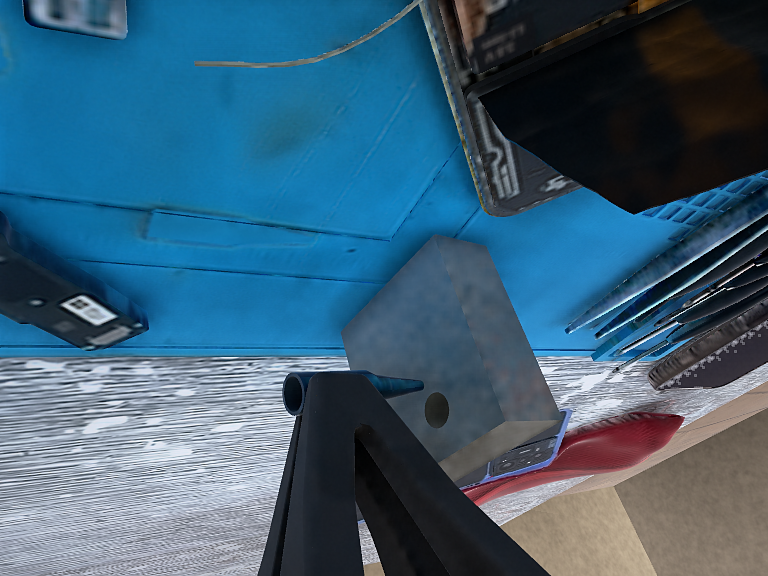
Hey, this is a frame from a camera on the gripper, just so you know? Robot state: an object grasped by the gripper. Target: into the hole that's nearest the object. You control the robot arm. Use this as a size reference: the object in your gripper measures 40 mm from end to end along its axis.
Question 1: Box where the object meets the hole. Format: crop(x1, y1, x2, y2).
crop(350, 330, 490, 470)
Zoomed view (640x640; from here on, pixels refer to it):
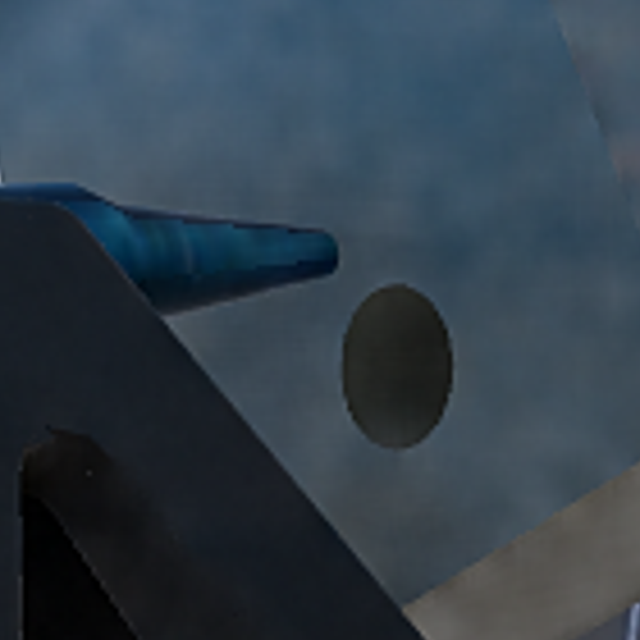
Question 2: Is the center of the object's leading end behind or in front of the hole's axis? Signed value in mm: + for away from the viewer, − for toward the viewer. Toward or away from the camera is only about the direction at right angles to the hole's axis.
4
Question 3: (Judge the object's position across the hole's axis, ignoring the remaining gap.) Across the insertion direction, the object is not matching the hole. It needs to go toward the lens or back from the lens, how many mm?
Toward the lens, 4 mm.
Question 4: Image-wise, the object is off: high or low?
High
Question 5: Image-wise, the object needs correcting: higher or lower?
Lower
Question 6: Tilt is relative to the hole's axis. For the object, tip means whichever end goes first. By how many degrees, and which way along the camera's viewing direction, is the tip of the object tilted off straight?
2° away from the camera
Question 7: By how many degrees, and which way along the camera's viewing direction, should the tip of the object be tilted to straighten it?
2° toward the camera
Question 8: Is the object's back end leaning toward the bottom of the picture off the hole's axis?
Yes
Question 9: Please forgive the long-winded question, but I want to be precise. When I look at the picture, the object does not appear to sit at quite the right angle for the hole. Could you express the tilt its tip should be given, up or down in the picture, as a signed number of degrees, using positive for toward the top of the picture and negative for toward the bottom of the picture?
-4°
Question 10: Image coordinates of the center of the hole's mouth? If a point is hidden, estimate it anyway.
(395, 367)
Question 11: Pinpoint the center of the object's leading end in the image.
(328, 253)
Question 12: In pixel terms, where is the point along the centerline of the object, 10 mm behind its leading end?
(199, 261)
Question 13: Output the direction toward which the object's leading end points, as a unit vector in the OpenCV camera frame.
[0.77, 0.06, 0.63]
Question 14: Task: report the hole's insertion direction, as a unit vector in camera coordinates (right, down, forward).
[0.80, 0.12, 0.59]
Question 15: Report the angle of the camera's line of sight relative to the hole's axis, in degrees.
48 deg
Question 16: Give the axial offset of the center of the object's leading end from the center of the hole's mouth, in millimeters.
1 mm
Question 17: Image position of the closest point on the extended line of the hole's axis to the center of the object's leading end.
(378, 367)
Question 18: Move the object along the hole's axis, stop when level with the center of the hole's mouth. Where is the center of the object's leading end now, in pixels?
(345, 254)
